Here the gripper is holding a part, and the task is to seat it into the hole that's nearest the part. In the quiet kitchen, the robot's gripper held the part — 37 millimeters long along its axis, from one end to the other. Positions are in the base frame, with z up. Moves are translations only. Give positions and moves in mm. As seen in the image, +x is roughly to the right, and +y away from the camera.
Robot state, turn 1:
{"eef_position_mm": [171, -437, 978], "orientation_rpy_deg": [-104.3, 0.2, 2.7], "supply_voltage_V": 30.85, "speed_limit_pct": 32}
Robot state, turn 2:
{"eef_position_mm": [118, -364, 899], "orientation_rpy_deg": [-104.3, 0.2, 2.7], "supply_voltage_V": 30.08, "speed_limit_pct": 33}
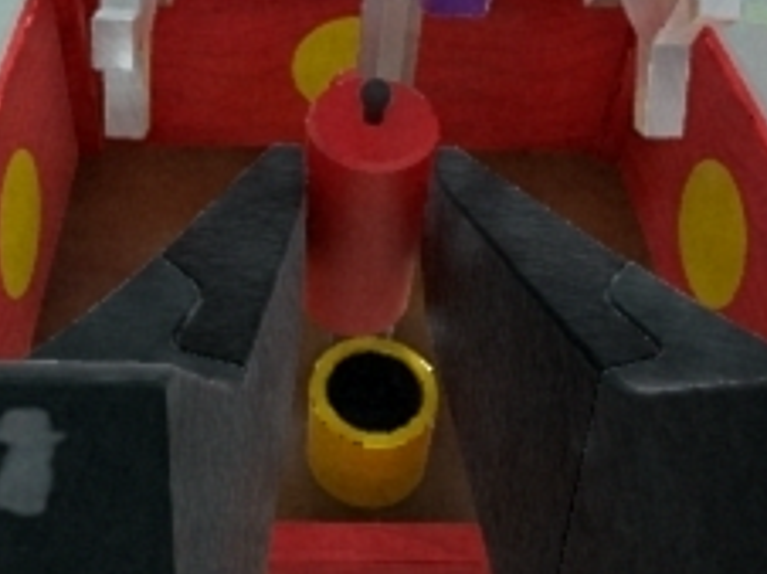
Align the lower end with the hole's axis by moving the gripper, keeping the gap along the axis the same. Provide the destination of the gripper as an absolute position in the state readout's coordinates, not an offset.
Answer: [123, -356, 899]
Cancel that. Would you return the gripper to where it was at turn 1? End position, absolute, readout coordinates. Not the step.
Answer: [171, -437, 978]
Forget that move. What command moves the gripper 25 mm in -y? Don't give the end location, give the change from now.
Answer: [0, -25, 0]
